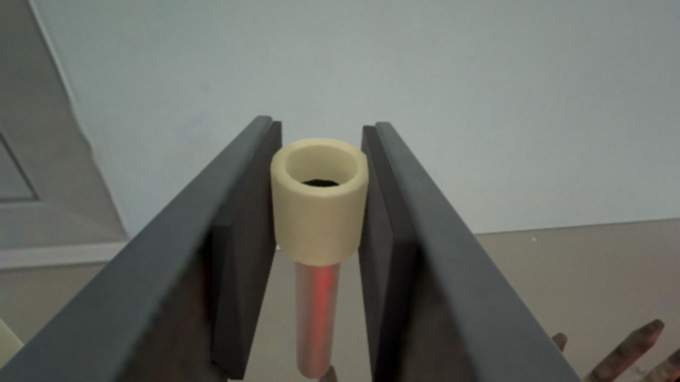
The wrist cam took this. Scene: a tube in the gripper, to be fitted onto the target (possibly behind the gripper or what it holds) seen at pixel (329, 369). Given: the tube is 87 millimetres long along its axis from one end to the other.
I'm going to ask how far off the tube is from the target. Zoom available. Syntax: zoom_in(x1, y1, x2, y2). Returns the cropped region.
zoom_in(250, 272, 360, 382)
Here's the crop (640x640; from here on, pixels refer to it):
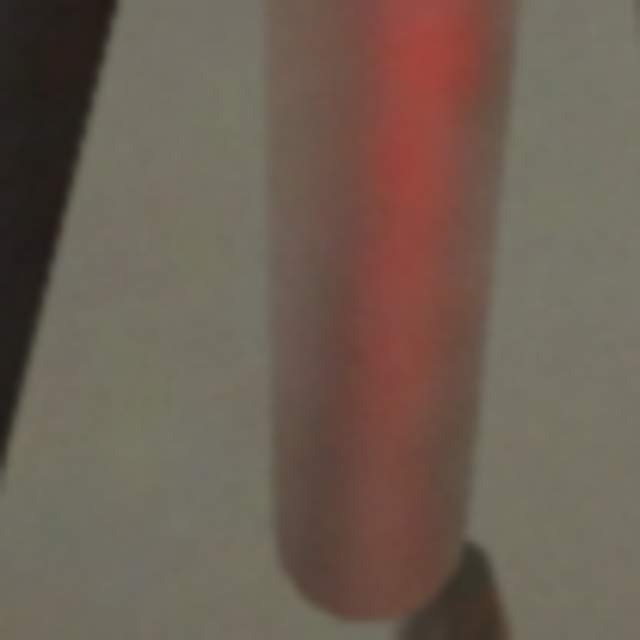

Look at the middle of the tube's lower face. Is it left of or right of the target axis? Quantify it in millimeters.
Left, 6.0 mm

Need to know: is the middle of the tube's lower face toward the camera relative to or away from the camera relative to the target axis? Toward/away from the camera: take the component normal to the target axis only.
Toward

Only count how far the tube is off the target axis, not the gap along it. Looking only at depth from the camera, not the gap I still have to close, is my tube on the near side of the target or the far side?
It's on the near side.

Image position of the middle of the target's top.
(461, 570)

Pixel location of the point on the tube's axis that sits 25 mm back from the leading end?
(380, 301)

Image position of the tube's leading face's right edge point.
(469, 529)

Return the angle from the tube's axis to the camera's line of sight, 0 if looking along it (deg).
26°

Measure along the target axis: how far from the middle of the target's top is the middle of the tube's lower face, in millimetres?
9.9 mm

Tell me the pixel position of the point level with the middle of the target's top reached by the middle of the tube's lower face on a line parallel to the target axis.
(367, 598)

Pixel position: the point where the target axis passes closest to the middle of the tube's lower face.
(469, 494)
